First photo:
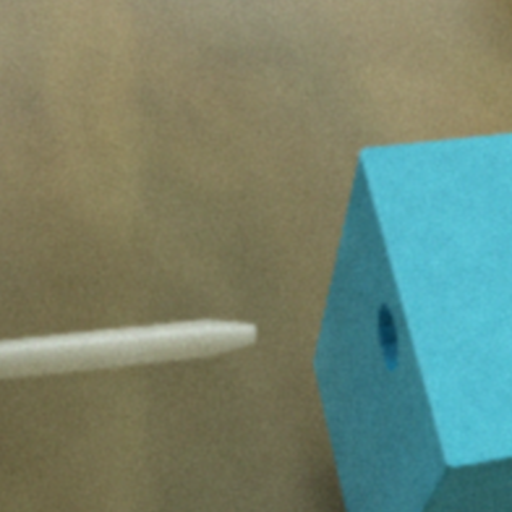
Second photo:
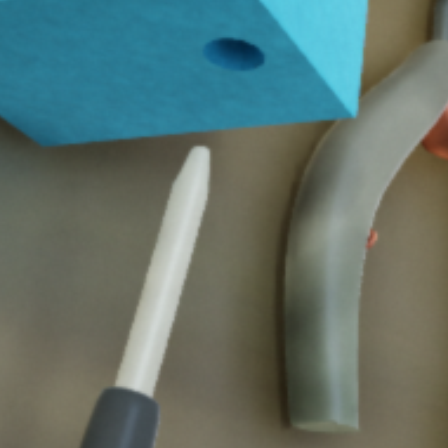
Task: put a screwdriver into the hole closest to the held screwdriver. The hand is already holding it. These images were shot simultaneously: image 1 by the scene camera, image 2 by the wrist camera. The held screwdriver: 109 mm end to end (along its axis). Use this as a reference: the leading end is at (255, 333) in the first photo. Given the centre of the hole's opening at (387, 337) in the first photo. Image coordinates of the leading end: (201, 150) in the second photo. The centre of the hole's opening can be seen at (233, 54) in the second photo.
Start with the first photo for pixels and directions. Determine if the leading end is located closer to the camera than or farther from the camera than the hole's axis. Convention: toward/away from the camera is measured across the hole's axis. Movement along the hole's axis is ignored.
Farther

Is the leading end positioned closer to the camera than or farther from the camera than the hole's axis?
Farther

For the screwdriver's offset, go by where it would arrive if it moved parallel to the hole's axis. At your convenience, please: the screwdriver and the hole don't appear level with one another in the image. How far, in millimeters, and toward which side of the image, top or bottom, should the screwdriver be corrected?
Toward the bottom, 2.9 mm

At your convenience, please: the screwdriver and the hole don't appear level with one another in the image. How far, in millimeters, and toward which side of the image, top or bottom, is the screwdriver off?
Toward the top, 2.9 mm

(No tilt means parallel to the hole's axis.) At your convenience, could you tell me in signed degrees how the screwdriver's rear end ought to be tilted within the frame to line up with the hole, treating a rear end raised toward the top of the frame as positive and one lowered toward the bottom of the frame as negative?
-2°

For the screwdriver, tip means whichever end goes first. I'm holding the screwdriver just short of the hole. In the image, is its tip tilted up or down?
Down

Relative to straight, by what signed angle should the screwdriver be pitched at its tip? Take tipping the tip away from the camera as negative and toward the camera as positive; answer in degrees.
-5°
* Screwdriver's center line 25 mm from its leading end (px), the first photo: (55, 354)
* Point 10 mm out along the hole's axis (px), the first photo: (313, 348)
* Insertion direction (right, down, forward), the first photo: [0.96, -0.11, 0.24]
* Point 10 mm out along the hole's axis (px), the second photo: (223, 116)
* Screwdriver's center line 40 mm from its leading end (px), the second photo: (119, 438)
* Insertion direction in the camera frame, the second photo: [0.19, -0.91, 0.37]
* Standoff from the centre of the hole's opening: 16.9 mm
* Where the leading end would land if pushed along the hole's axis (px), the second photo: (220, 43)
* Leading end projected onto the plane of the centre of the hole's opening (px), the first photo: (381, 315)

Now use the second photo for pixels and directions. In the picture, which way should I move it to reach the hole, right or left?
right

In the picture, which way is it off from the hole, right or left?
left
